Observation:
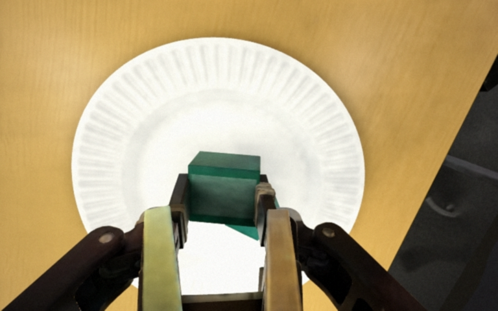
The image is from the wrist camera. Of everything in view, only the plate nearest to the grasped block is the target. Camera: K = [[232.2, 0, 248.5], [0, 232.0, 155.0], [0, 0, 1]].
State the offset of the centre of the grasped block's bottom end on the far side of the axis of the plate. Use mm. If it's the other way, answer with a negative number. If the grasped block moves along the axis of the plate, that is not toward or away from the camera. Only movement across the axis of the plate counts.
-22.2
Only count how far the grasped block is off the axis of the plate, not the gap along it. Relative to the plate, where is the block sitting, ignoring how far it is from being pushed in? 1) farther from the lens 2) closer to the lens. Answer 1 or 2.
2
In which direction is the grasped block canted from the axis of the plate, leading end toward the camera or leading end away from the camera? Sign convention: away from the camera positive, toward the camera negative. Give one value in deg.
-4
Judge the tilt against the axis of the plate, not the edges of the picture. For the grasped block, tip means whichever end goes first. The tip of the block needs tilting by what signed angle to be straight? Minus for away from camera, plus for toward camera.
-4°
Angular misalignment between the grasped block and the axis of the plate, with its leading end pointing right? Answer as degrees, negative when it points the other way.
+6
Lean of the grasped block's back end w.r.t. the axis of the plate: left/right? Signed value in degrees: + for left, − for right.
+6
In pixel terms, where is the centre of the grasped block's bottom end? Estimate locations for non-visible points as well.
[229, 178]
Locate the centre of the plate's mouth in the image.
[219, 192]
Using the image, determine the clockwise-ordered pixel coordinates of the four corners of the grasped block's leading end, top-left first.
[199, 150], [261, 155], [256, 204], [199, 199]
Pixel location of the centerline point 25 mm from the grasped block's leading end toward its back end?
[223, 196]
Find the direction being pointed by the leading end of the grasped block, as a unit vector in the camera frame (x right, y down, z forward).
[0.05, -0.32, 0.94]
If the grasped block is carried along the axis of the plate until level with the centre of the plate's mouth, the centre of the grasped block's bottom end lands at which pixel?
[229, 166]
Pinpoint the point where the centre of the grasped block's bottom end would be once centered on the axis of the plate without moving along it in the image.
[217, 206]
